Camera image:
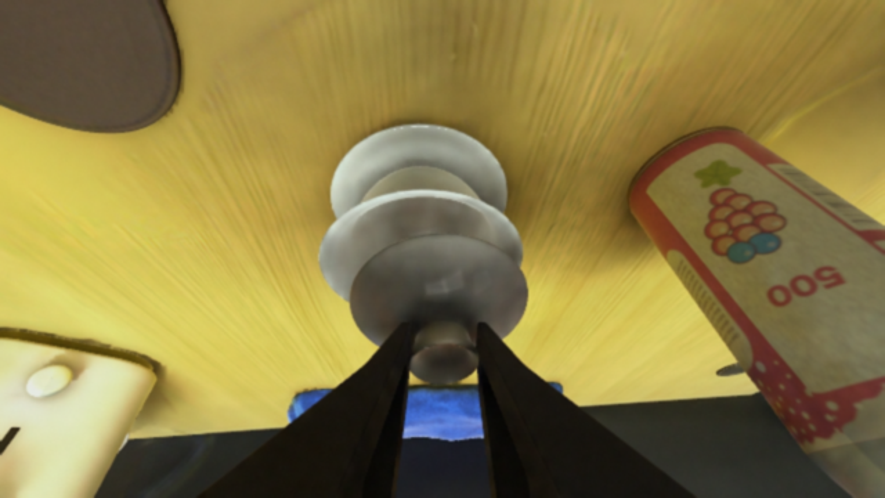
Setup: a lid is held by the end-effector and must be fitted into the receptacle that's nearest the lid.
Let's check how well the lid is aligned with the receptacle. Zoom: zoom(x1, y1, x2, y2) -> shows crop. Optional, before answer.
zoom(170, 118, 550, 498)
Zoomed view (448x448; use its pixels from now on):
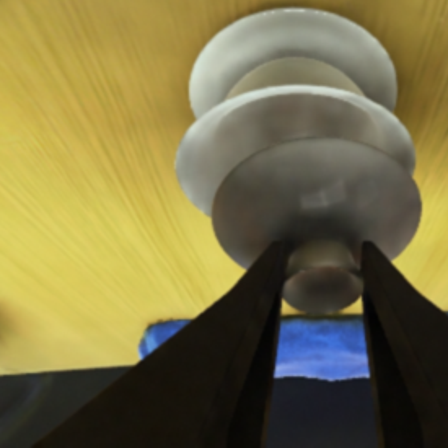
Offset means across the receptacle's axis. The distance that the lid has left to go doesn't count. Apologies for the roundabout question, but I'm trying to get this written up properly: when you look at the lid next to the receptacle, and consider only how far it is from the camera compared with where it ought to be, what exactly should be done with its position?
Move it closer to the camera
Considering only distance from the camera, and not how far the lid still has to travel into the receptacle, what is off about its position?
It is too far from the camera
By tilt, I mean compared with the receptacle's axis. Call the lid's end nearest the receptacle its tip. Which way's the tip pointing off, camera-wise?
Away from the camera.
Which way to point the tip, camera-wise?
Toward the camera.
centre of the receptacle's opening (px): [298, 179]
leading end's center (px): [317, 220]
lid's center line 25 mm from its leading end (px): [321, 280]
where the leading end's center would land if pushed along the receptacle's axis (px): [315, 188]
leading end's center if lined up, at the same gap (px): [299, 212]
